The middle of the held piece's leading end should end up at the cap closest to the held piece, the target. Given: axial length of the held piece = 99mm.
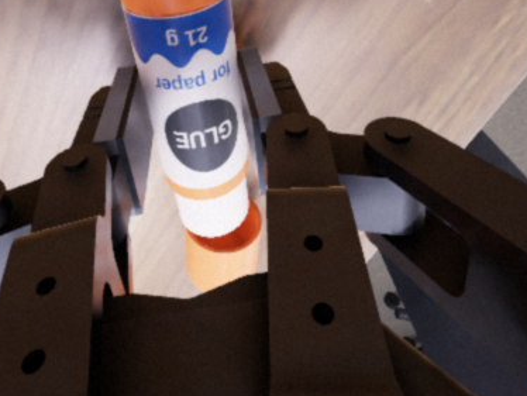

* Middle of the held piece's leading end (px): [214, 205]
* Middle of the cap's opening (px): [223, 217]
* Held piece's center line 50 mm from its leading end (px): [193, 93]
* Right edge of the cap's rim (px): [258, 219]
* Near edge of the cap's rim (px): [222, 249]
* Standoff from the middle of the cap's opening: 7 mm
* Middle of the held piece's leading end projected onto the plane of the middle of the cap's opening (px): [213, 218]
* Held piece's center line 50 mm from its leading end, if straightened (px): [218, 88]
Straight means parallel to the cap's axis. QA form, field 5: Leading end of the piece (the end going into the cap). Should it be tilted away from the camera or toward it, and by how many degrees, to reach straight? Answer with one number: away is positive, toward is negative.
-3°
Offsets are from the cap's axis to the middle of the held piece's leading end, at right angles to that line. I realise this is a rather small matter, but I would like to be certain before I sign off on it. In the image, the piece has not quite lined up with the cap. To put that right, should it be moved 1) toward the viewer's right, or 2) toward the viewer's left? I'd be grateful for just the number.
1
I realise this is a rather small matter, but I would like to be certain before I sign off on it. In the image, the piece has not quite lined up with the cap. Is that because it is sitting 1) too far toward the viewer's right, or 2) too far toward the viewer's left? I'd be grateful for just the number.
2
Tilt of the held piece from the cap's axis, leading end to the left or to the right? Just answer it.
Right
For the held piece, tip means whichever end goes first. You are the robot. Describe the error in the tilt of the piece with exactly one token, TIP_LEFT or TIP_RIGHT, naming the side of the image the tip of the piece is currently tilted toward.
TIP_RIGHT
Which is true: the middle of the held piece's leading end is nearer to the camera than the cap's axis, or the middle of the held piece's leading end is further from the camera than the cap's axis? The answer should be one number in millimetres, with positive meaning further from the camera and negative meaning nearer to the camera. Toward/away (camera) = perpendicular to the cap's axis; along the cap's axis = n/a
0
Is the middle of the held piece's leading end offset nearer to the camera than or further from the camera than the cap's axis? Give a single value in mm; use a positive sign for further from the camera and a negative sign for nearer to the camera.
0
